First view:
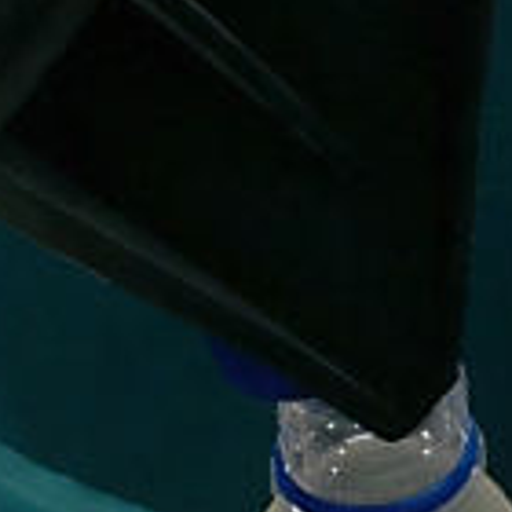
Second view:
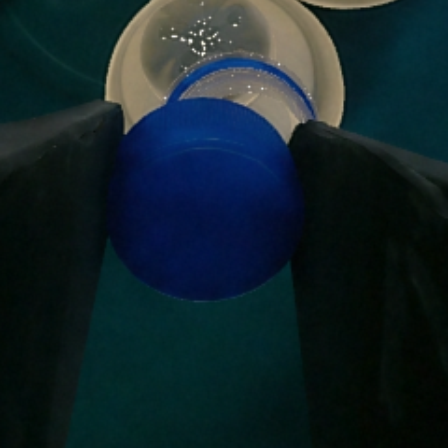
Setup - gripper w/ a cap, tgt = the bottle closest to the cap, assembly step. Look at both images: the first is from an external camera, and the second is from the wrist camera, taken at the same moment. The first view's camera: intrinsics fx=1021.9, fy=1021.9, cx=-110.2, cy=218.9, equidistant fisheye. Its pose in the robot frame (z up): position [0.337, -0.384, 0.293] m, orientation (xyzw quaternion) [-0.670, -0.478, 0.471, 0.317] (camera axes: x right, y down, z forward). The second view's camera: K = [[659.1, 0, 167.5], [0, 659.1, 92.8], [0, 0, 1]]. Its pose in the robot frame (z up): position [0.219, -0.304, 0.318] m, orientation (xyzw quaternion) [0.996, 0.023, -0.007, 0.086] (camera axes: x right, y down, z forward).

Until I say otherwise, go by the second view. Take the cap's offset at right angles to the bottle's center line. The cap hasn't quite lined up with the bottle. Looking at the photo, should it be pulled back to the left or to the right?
It should be pulled back to the right.
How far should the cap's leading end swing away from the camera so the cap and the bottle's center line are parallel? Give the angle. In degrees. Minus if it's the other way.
11
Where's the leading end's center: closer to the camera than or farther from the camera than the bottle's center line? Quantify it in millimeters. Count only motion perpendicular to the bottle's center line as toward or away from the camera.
1 mm farther
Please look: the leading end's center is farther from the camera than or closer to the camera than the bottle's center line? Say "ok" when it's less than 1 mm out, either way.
farther
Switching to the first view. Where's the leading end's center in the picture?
(317, 323)
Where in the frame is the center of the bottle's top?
(368, 372)
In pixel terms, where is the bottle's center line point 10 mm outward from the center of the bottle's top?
(361, 311)
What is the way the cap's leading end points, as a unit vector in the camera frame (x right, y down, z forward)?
[0.50, 0.79, 0.36]
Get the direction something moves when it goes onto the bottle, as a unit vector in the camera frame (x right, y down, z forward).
[0.33, 0.87, 0.36]
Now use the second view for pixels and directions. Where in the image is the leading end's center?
(201, 182)
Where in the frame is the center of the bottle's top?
(245, 155)
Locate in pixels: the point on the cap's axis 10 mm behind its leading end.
(204, 214)
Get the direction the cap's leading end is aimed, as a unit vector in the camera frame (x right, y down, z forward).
[0.01, -0.36, 0.93]
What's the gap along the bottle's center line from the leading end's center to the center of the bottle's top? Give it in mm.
6 mm
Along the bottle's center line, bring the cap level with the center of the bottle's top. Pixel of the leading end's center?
(200, 172)
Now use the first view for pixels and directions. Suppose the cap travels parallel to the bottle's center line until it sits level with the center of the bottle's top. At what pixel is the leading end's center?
(322, 356)
